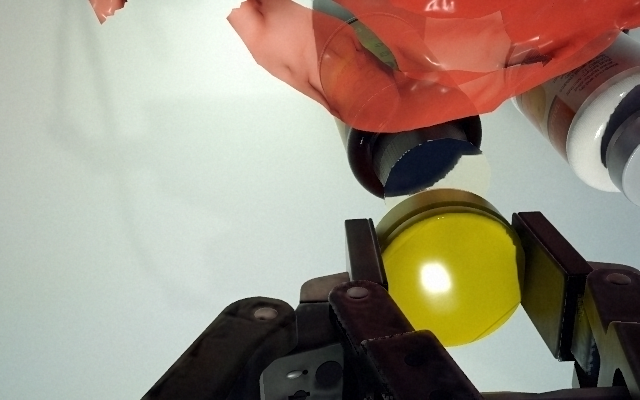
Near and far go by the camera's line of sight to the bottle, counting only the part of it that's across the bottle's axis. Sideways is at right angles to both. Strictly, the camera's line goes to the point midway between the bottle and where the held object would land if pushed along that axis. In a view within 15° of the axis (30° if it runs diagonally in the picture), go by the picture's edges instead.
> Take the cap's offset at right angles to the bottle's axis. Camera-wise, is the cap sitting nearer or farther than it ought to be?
nearer

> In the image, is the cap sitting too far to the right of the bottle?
No

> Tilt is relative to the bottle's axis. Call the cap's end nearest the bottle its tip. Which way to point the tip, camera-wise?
Toward the camera.

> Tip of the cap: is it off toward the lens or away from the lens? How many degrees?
Away from the lens, 13°

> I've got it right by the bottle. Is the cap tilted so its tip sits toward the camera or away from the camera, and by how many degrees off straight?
Tip away from the camera, 13°
